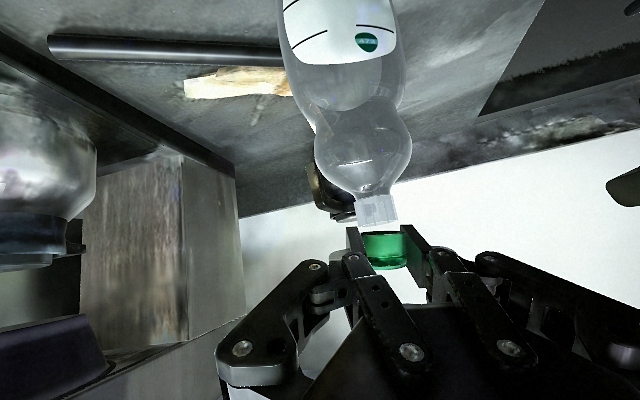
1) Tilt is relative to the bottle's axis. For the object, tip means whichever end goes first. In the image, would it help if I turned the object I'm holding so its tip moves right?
No
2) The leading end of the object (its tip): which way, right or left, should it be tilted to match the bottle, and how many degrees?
Left, 8°
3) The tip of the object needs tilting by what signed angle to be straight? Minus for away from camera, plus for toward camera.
-8°
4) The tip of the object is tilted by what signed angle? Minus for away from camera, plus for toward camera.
+8°
